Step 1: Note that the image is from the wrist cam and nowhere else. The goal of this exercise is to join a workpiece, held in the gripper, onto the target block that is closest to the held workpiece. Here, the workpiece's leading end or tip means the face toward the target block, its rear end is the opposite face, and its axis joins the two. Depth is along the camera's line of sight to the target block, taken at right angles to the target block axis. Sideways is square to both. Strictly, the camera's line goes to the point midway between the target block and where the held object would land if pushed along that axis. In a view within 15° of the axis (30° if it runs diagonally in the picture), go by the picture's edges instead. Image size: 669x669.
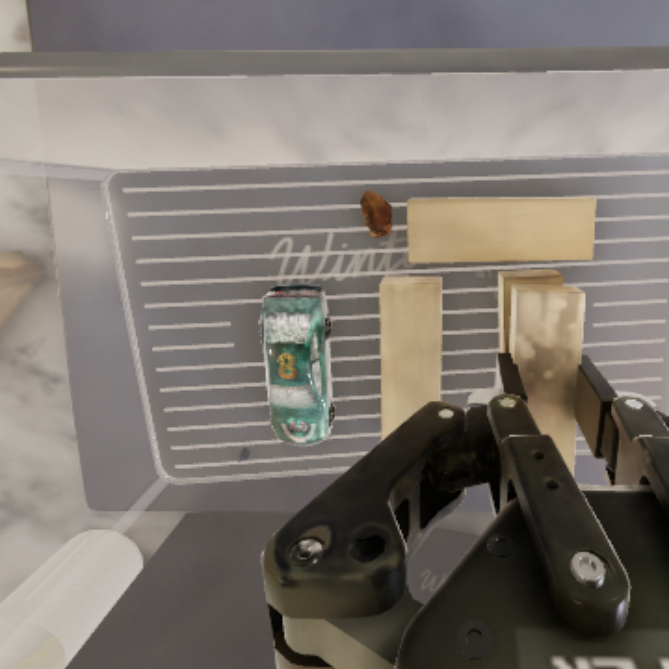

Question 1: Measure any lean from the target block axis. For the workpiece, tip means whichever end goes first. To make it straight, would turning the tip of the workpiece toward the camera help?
Yes
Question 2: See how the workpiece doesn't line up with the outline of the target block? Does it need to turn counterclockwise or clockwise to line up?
counterclockwise
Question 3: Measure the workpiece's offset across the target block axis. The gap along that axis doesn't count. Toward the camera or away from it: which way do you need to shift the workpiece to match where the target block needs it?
Toward
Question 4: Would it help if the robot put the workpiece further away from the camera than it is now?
No
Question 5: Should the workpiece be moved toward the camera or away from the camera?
toward the camera
